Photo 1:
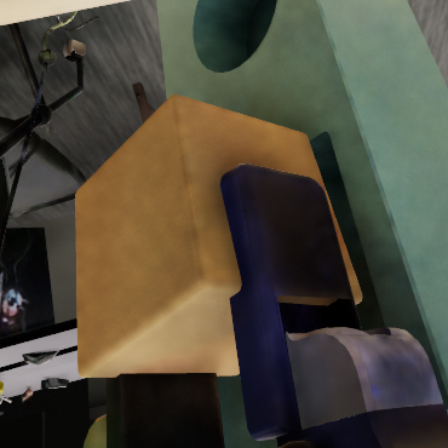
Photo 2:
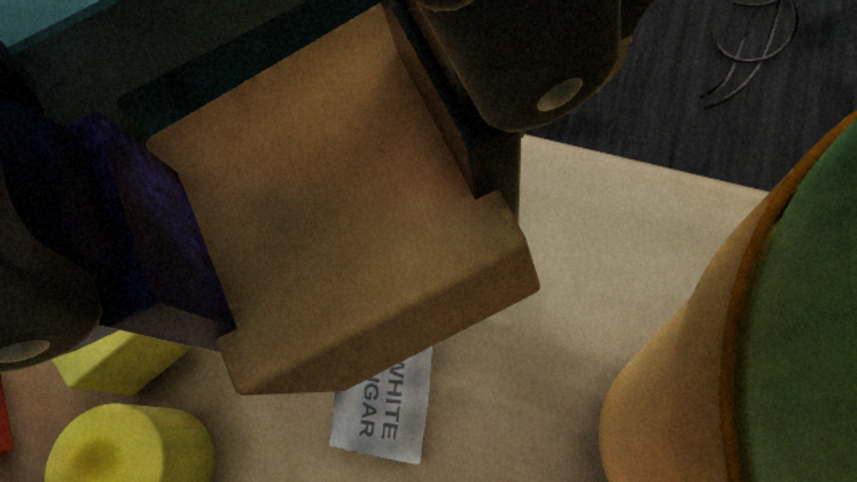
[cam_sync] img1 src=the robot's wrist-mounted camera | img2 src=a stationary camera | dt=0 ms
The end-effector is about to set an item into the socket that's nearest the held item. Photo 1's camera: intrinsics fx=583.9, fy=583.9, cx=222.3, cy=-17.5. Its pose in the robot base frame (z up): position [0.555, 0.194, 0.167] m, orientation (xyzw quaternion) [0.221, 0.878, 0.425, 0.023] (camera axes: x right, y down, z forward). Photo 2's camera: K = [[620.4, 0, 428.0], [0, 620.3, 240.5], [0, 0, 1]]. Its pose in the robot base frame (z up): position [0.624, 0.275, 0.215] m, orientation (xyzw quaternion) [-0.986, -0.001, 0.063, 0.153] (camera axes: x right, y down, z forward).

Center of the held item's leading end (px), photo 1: [273, 250]
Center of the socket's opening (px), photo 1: [284, 254]
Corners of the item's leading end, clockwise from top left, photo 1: [206, 214], [308, 131], [368, 300], [236, 377]
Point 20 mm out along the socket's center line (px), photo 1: [211, 249]
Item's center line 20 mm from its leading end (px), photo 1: [199, 239]
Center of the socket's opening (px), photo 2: [307, 104]
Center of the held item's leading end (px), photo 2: [315, 121]
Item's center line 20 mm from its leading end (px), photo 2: [367, 231]
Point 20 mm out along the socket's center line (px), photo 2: [359, 209]
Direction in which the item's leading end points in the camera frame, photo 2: [-0.43, -0.86, 0.29]
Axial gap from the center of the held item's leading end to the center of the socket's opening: 3 mm
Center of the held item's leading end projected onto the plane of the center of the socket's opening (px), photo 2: [308, 106]
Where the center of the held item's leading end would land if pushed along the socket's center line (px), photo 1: [284, 251]

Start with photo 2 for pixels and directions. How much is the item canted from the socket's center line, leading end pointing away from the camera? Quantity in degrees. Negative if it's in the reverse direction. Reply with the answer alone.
-2

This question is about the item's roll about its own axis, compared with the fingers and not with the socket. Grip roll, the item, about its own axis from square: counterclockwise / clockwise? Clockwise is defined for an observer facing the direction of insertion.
Counterclockwise

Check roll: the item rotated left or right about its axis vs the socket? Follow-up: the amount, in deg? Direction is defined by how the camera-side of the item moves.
7 deg left

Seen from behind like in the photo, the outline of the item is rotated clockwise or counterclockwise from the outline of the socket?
counterclockwise

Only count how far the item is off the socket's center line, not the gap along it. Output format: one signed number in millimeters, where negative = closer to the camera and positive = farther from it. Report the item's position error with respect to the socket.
1

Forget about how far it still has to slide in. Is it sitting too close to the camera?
No

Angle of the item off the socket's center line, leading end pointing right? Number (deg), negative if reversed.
1

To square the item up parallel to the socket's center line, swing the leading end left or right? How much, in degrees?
1 deg left
